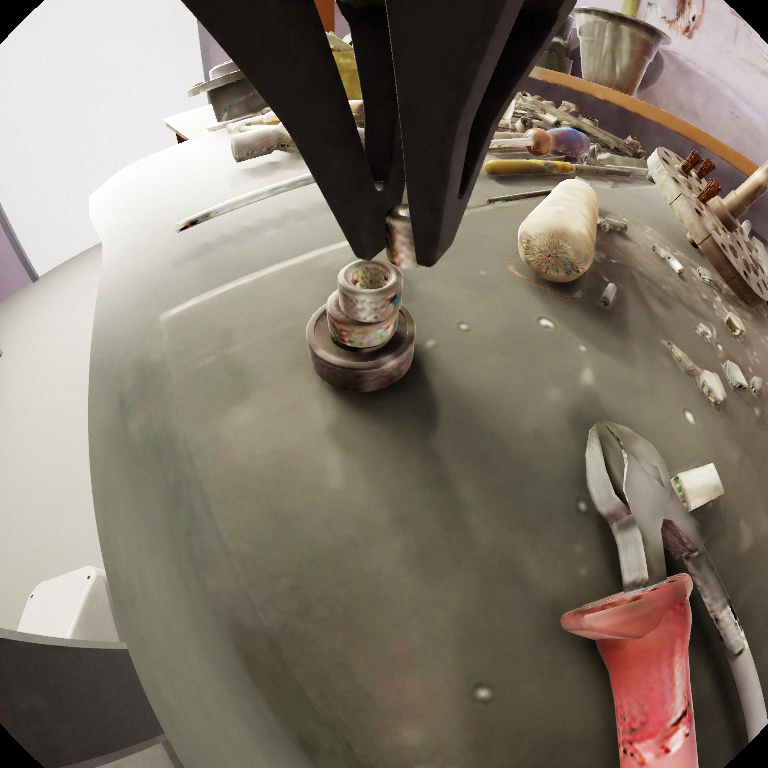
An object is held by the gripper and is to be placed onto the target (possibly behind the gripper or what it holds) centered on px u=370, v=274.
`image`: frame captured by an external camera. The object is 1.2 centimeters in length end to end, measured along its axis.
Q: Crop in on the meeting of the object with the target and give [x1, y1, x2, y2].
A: [320, 160, 520, 360]
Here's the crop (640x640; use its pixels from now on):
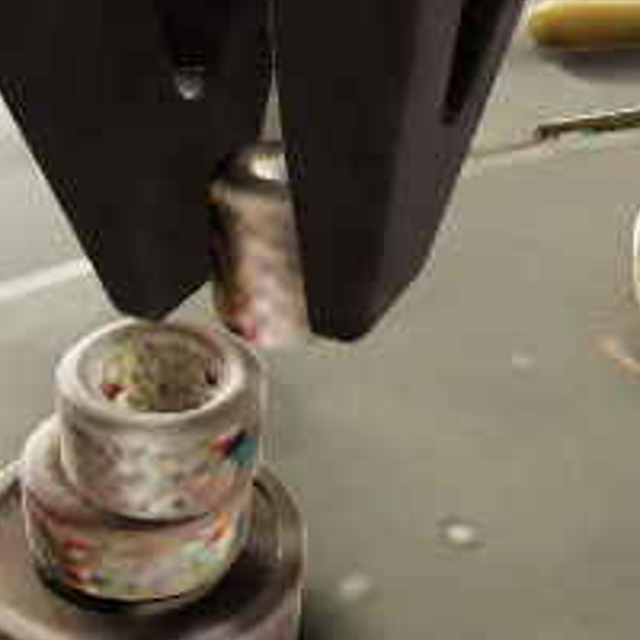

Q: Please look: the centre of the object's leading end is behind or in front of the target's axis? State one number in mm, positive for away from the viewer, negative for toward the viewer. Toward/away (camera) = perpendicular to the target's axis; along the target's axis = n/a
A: 3

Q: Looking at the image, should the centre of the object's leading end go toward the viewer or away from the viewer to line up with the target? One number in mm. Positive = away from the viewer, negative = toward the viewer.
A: -3

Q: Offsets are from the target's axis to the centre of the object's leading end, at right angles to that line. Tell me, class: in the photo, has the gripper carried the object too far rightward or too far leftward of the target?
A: It has carried it too far rightward.

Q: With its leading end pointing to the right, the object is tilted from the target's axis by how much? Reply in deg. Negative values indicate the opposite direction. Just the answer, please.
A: 4

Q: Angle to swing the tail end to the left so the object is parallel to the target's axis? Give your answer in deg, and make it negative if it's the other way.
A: -4

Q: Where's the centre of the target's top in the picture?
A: (160, 367)

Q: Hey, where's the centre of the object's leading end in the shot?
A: (286, 313)

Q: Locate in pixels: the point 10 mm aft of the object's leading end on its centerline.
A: (286, 192)

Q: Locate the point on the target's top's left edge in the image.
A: (53, 365)

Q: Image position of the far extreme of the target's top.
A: (166, 310)

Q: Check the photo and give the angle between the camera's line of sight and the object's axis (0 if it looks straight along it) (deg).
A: 59

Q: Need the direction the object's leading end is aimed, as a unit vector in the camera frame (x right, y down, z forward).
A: [0.04, 0.63, 0.78]

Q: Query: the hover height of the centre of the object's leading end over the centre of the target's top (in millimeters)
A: 4

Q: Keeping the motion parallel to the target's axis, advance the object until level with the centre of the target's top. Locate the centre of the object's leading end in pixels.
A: (283, 353)

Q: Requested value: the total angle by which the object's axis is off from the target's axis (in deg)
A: 4
